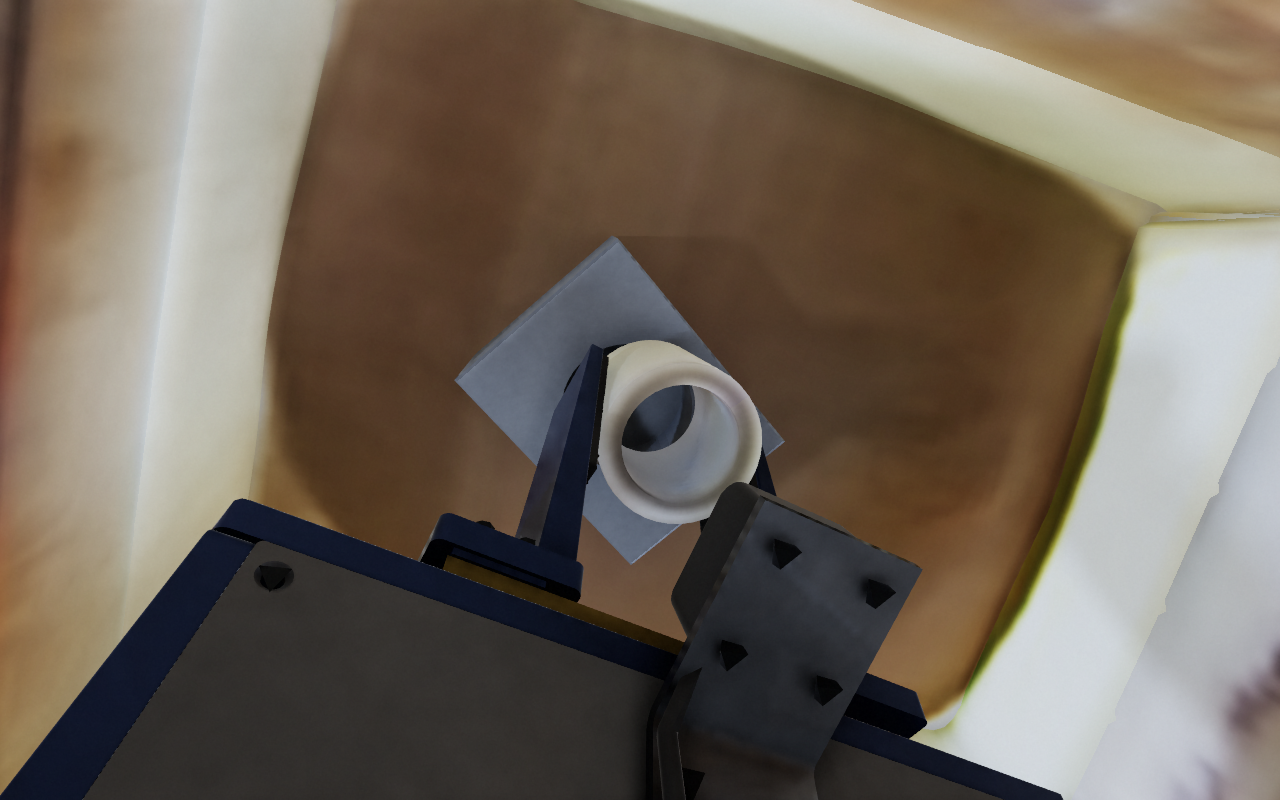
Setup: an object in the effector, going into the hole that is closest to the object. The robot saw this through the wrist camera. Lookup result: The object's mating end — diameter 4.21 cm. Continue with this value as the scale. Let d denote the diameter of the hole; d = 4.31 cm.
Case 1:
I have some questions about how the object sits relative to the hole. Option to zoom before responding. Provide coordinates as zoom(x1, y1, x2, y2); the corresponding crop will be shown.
zoom(500, 270, 760, 530)
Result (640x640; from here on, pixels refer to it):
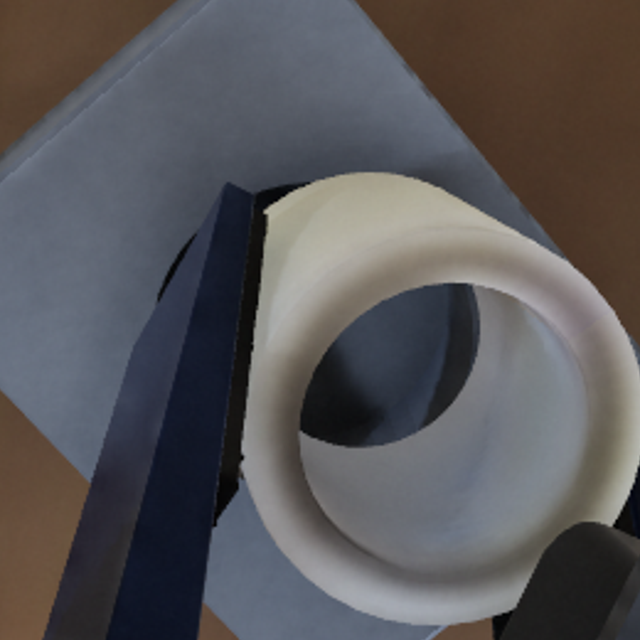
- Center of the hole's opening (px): x=313, y=341
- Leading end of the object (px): x=365, y=333
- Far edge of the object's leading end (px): x=408, y=481
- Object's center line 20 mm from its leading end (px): x=396, y=369
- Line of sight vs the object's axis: 16°
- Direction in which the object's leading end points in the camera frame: [-0.17, -0.20, 0.96]
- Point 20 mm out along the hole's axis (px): x=323, y=383
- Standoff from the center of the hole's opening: 8.2 mm
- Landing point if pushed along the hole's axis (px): x=359, y=317
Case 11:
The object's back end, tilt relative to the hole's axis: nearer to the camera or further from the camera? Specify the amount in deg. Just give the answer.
1° nearer
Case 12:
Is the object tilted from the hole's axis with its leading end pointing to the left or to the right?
Left
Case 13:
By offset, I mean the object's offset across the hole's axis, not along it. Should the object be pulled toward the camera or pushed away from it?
pushed
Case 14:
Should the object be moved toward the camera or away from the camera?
away from the camera
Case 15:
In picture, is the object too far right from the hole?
Yes
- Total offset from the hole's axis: 7.0 mm
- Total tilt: 6°
